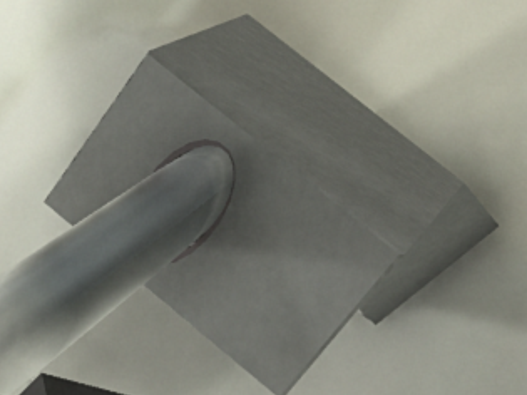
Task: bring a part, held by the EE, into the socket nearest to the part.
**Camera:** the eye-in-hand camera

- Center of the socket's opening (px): [182, 202]
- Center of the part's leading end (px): [191, 196]
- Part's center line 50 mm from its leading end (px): [79, 278]
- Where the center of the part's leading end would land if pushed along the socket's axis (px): [197, 192]
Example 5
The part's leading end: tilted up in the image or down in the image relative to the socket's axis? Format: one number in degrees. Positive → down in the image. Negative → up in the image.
-0.6
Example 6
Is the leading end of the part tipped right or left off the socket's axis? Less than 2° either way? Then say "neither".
neither
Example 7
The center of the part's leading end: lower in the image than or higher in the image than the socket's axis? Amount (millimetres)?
Higher, 2.0 mm
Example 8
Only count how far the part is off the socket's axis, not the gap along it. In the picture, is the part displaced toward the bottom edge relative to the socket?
No
